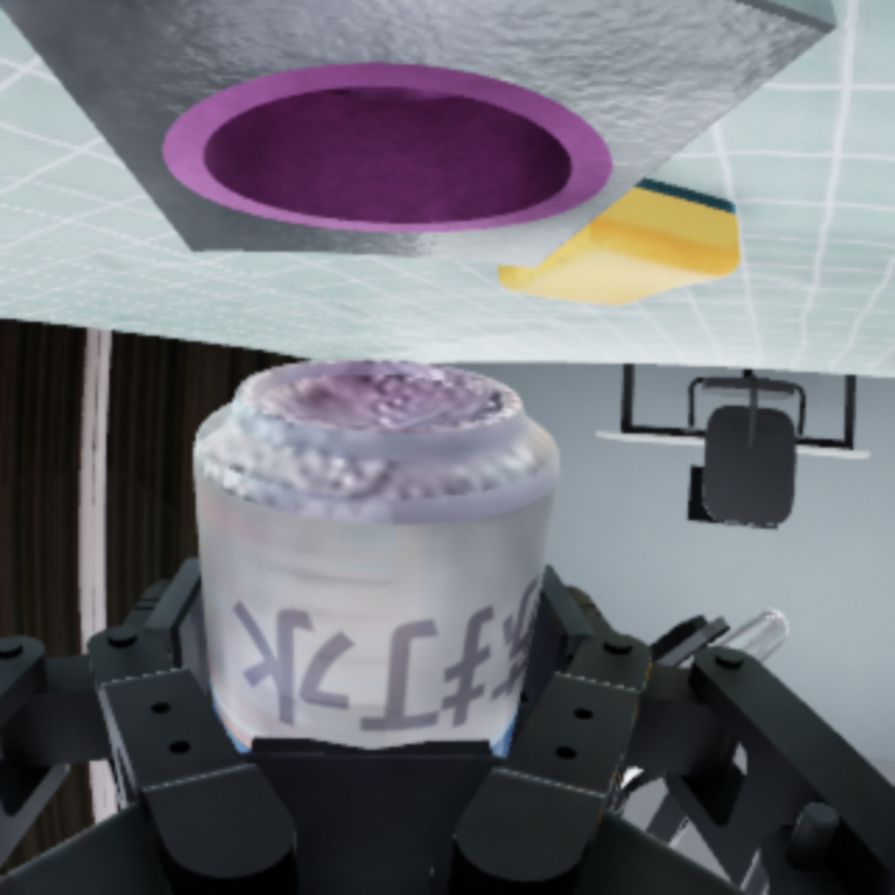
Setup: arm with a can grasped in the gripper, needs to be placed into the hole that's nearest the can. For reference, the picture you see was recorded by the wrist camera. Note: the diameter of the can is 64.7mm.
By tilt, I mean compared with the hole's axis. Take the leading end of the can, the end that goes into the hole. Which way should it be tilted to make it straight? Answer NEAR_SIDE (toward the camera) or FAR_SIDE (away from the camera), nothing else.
FAR_SIDE

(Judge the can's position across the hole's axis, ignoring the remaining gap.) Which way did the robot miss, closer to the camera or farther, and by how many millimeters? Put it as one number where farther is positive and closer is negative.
-3.7 mm

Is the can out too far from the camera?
No
